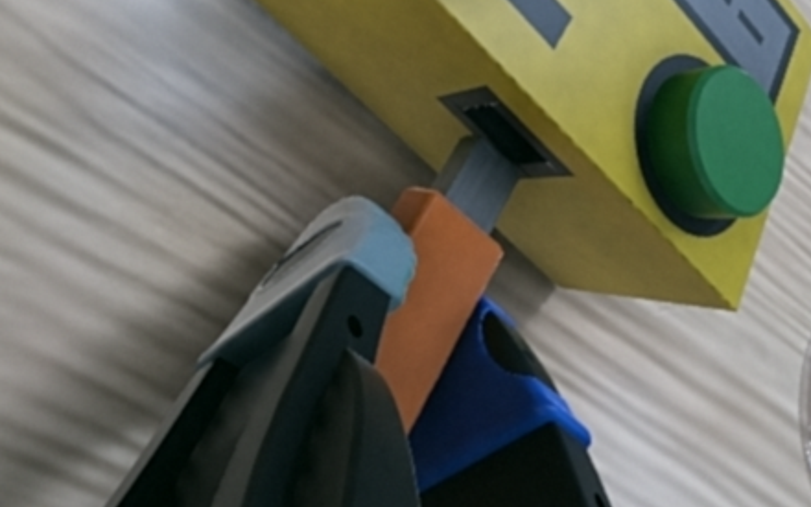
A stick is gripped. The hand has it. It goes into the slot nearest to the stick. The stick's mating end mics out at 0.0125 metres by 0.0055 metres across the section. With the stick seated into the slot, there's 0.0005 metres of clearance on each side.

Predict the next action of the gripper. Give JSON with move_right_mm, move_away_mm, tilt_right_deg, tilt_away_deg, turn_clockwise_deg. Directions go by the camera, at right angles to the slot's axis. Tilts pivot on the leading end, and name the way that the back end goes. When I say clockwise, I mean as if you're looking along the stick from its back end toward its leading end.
{"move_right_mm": 0.1, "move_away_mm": -6.2, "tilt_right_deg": 0, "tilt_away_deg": -6, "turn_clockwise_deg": -4}
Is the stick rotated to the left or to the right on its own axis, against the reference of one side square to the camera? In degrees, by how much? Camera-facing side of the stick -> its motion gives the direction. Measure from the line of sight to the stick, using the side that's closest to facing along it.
right, 35 degrees
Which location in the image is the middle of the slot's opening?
[503, 135]
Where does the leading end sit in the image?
[493, 152]
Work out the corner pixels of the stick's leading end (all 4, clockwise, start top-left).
[462, 131], [481, 132], [523, 172], [504, 170]
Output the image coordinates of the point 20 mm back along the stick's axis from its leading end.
[440, 245]
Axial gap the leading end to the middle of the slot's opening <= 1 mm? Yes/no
yes
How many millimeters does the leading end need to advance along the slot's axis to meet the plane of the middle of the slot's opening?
0.9 mm
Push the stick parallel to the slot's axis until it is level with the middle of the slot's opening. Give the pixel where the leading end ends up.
[495, 148]
